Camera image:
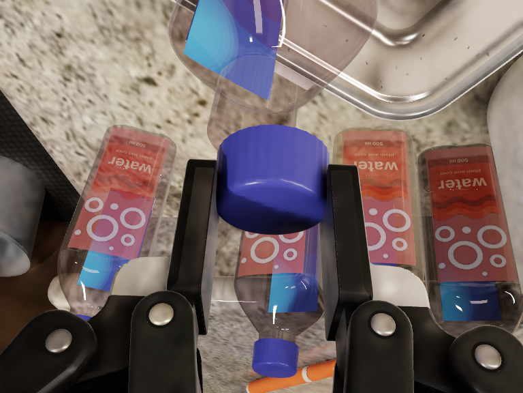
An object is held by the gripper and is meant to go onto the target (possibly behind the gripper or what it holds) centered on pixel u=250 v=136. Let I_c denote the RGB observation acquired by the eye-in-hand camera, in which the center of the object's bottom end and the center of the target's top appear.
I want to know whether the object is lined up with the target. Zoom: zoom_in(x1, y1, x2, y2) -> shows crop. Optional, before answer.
zoom_in(160, 50, 390, 280)
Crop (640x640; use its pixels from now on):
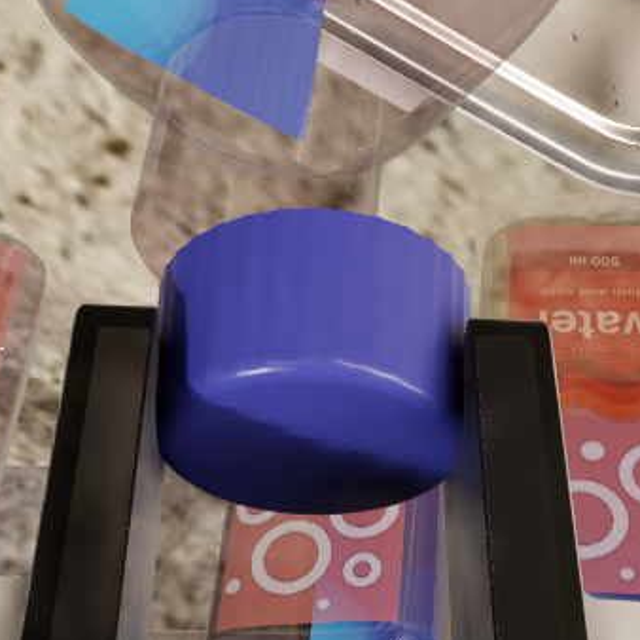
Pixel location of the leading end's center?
(314, 303)
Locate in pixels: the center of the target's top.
(252, 242)
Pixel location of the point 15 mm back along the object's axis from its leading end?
(309, 436)
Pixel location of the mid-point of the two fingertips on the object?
(312, 382)
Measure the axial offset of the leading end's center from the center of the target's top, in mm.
9 mm
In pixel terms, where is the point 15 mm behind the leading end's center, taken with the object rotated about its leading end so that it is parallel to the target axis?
(299, 426)
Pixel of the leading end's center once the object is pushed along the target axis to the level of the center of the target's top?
(322, 237)
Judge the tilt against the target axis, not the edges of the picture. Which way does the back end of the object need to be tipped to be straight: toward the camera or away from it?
The back end needs to be tipped toward the camera.
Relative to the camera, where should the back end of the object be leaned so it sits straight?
Toward the camera
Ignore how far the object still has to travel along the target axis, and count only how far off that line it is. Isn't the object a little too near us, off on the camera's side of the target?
Yes
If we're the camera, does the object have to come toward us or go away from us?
away from us
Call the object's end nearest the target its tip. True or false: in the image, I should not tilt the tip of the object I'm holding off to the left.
True
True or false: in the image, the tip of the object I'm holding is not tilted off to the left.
False
